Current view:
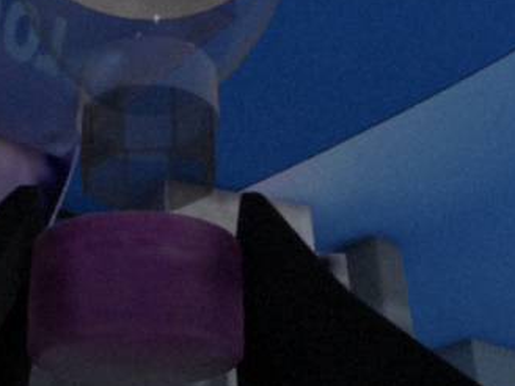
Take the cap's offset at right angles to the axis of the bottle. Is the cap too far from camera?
No
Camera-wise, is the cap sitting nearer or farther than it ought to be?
nearer
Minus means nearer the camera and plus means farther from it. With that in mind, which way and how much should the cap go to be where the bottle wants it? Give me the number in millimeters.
+14.7 mm
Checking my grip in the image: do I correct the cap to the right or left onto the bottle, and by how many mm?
Right, 1.6 mm
